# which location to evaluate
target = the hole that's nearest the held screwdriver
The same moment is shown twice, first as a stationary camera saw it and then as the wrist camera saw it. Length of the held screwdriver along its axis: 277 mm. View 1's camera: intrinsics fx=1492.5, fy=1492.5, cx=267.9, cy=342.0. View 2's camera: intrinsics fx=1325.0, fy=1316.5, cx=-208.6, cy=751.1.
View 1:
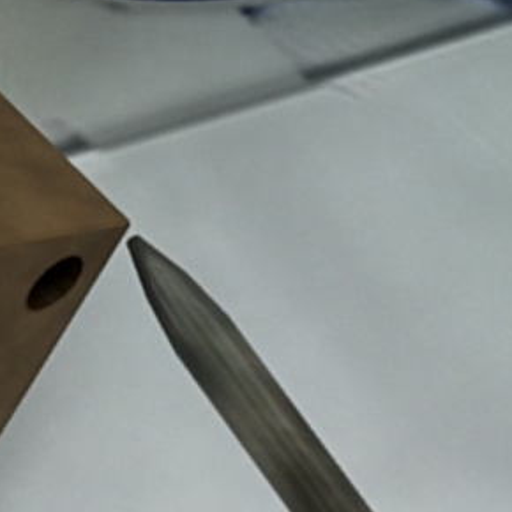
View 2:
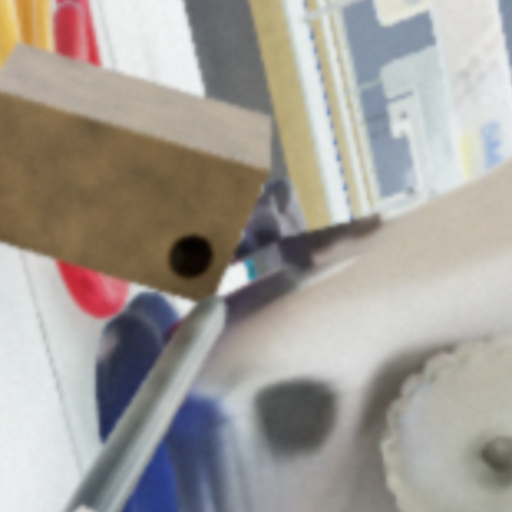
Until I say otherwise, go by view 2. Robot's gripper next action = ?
Swing the held screwdriver's rear end 9 degrees right and 4 degrees to the far side, pivoting on its leading end. Shift the held screwdriver 5 mm left and 7 mm to the near side. Then slide it straight in.
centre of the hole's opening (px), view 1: [55, 283]
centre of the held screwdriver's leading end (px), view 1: [131, 238]
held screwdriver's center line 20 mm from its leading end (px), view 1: [246, 400]
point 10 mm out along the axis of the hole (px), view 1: [121, 351]
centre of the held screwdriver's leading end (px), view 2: [217, 299]
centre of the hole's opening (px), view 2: [190, 257]
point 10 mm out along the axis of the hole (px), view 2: [187, 277]
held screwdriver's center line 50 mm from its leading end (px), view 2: [154, 395]
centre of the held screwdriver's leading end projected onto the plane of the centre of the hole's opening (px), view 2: [218, 294]
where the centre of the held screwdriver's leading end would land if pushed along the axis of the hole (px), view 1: [118, 224]
